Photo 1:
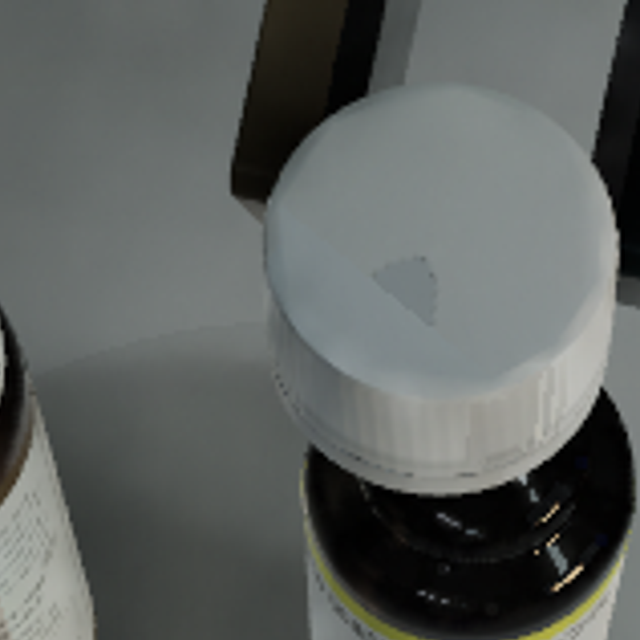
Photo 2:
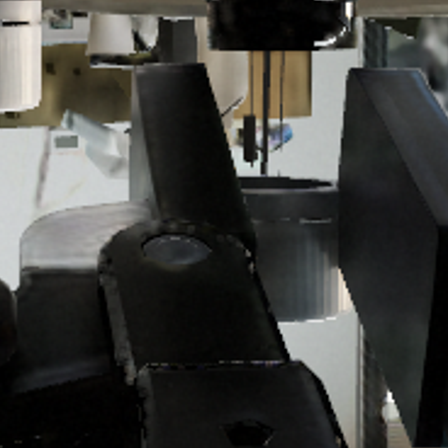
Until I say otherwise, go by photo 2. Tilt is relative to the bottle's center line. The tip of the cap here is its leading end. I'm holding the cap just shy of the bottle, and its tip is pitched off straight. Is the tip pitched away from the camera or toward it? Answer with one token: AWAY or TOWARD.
AWAY
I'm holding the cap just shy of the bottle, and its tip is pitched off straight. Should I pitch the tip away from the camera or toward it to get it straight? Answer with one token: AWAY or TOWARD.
TOWARD
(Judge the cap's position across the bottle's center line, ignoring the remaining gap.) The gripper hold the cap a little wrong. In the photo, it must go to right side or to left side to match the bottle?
Right side
